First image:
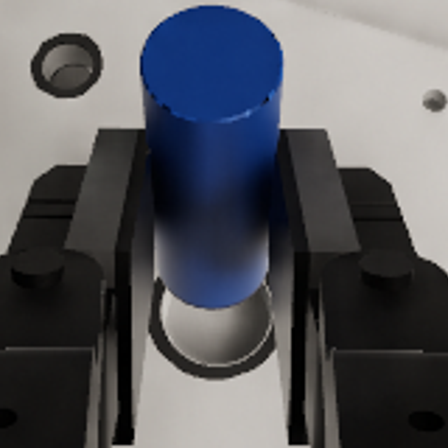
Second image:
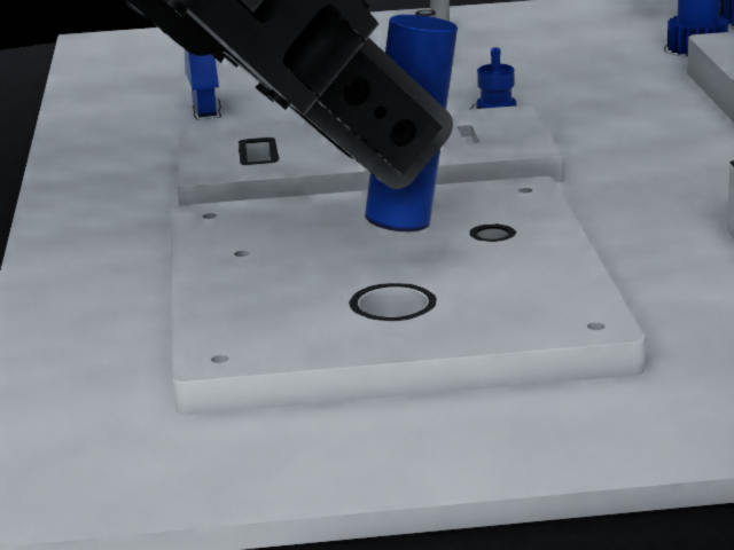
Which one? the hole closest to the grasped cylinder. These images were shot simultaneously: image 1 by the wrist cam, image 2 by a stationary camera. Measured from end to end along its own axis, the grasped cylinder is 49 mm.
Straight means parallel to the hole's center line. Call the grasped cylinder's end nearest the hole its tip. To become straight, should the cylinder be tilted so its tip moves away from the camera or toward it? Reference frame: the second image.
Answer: It should be tilted so its tip moves away from the camera.
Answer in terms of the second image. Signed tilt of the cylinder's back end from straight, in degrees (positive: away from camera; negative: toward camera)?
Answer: +4°
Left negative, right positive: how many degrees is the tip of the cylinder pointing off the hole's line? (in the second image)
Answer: -9°
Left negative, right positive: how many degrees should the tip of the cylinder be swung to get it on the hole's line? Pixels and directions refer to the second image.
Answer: 9°
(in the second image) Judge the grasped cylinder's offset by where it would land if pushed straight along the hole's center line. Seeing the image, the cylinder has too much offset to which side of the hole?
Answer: The right
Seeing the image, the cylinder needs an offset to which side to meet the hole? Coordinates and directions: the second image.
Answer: The left
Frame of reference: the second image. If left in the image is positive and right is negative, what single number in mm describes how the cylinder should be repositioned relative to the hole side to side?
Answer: +2 mm
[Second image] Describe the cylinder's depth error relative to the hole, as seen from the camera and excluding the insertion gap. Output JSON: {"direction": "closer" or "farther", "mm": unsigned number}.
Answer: {"direction": "farther", "mm": 1}
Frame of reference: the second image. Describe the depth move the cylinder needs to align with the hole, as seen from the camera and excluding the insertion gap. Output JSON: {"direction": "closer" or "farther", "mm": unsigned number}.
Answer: {"direction": "closer", "mm": 1}
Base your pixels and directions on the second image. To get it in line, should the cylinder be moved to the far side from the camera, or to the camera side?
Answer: To the camera side, 1 mm.
